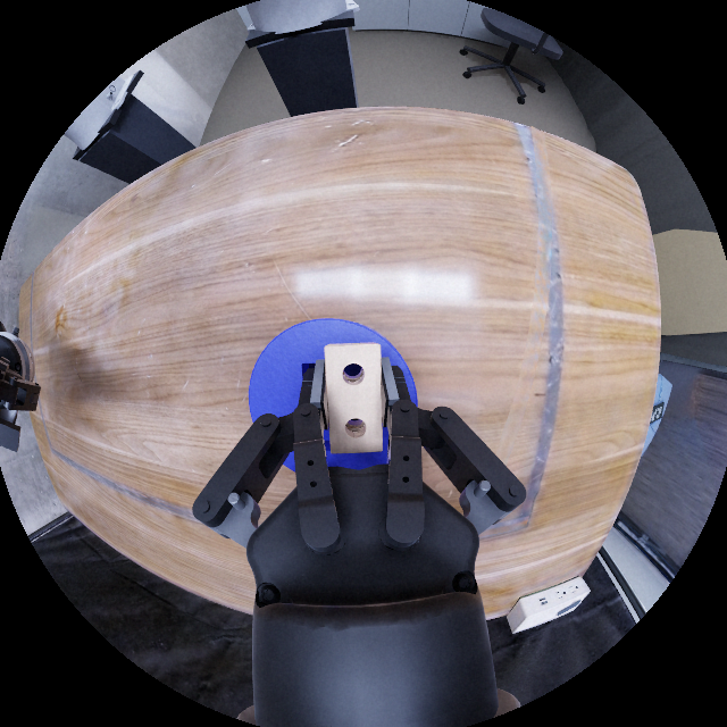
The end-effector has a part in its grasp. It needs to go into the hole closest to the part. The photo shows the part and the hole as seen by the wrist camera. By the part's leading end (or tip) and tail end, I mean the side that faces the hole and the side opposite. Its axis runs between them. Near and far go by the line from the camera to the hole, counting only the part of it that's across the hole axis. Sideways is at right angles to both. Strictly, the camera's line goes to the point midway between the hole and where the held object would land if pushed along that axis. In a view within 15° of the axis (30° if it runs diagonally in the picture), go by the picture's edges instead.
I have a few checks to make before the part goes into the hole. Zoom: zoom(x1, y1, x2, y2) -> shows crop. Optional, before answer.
zoom(240, 260, 500, 520)
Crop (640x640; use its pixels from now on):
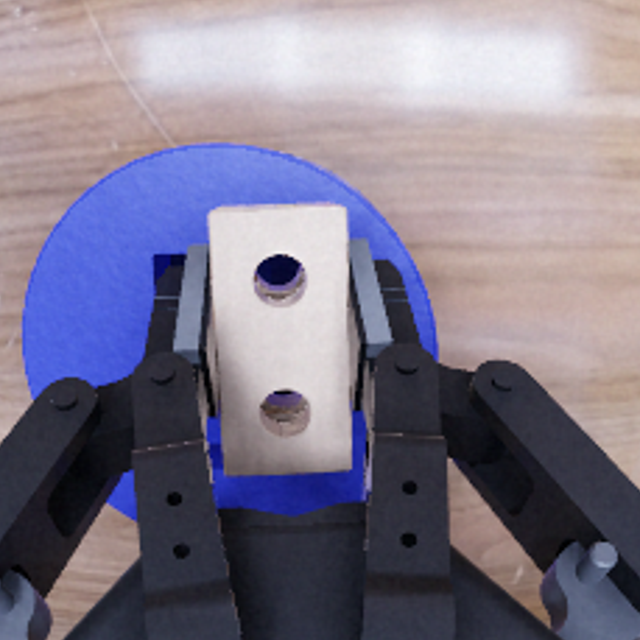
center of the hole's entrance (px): (217, 366)
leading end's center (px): (279, 320)
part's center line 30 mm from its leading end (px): (282, 349)
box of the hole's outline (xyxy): [151, 250, 280, 469]
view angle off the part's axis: 12.2°
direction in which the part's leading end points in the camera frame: [-0.06, -0.11, 0.99]
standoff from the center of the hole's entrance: 3.6 mm
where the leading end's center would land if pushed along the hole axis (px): (281, 317)
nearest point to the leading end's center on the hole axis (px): (214, 370)

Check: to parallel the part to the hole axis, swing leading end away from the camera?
no

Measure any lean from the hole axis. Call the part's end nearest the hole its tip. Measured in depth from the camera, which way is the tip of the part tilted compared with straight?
Away from the camera

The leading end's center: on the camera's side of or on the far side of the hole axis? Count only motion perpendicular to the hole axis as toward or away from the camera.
camera's side

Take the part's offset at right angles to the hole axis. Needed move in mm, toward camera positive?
-21.3 mm

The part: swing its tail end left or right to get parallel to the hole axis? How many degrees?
left, 5.5°

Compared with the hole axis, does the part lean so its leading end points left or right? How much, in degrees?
left, 5.5°

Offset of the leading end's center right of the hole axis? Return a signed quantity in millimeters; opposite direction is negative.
8.7

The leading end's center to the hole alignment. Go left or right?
left
